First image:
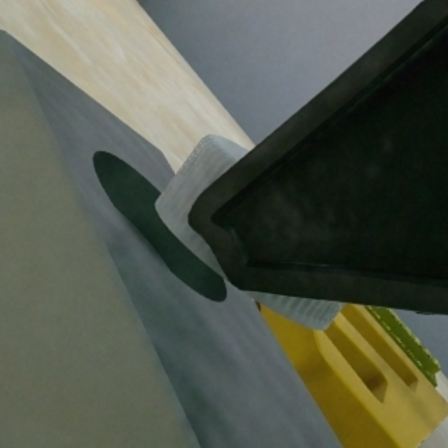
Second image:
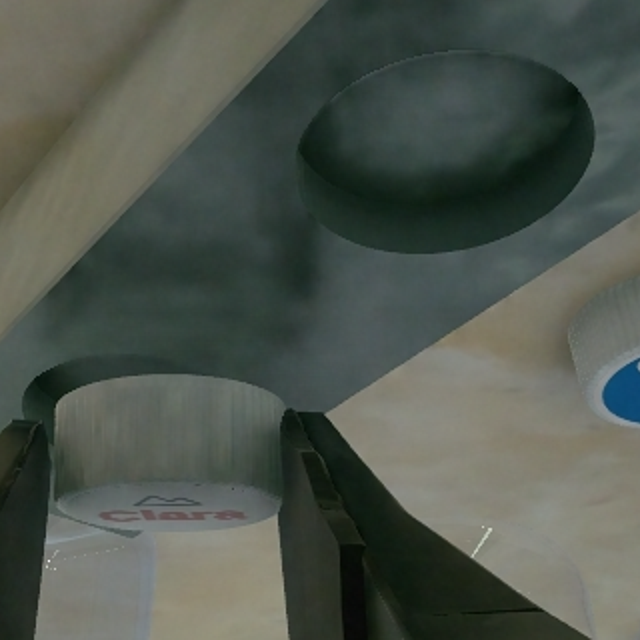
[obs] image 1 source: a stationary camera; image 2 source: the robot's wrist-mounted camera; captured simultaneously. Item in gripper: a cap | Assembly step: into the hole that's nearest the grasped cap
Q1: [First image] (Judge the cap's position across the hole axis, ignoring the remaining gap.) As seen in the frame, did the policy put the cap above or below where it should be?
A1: Below
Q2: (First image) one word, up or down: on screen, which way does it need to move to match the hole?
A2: up
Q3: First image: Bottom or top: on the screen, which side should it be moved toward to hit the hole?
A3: top
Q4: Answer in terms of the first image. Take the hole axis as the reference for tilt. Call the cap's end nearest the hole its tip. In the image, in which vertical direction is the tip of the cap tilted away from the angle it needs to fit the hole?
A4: Down
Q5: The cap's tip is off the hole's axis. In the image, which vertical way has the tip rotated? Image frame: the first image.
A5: Down
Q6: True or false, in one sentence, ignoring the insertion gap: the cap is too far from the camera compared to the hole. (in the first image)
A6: False, it is not too far from the camera.
